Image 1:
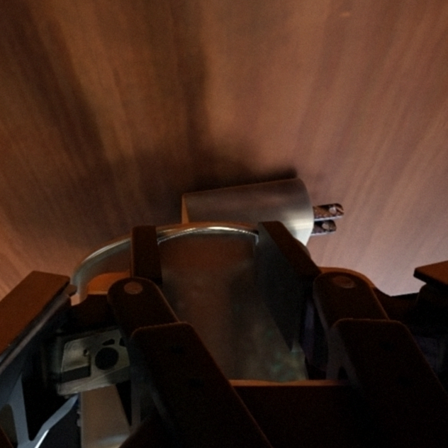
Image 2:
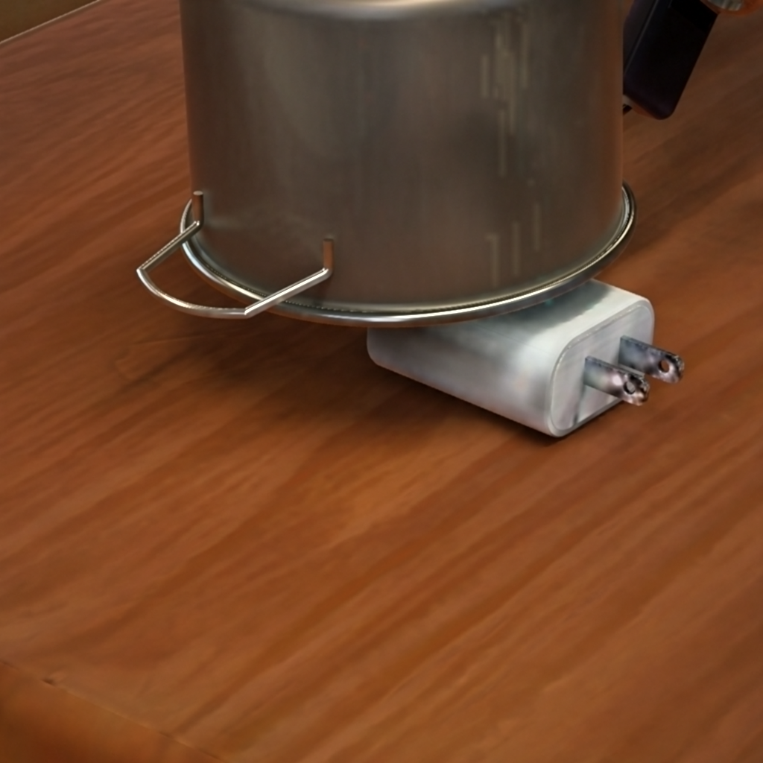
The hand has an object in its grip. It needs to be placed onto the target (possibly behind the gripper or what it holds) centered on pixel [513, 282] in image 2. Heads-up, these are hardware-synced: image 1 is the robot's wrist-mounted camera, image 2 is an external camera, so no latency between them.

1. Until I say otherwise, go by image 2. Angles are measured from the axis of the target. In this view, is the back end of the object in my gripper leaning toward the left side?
Yes
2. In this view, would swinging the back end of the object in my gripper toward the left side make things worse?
Yes
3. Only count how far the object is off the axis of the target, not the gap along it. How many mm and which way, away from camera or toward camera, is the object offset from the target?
13 mm away from the camera.
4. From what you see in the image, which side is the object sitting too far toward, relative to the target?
The left
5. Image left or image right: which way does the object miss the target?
Image left
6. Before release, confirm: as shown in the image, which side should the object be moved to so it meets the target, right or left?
Right
